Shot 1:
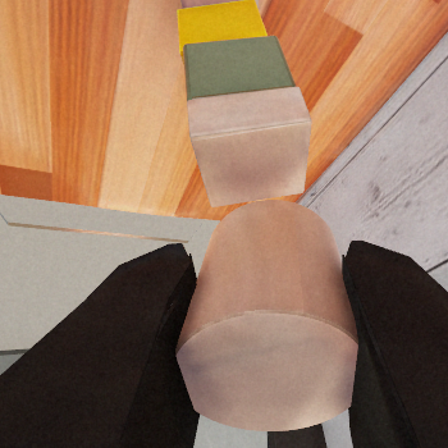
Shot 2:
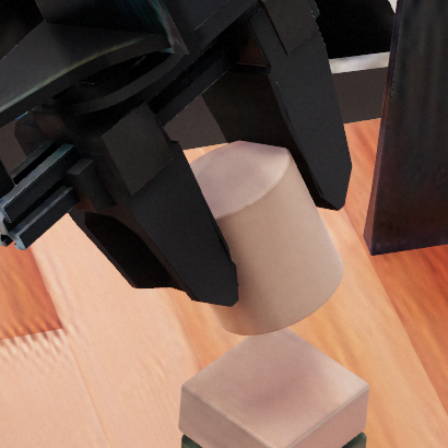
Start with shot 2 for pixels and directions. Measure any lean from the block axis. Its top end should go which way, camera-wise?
Toward the camera.
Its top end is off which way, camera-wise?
Away from the camera.
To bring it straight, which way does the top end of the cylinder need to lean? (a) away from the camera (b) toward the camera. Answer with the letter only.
b
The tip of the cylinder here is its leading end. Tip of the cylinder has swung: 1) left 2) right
2
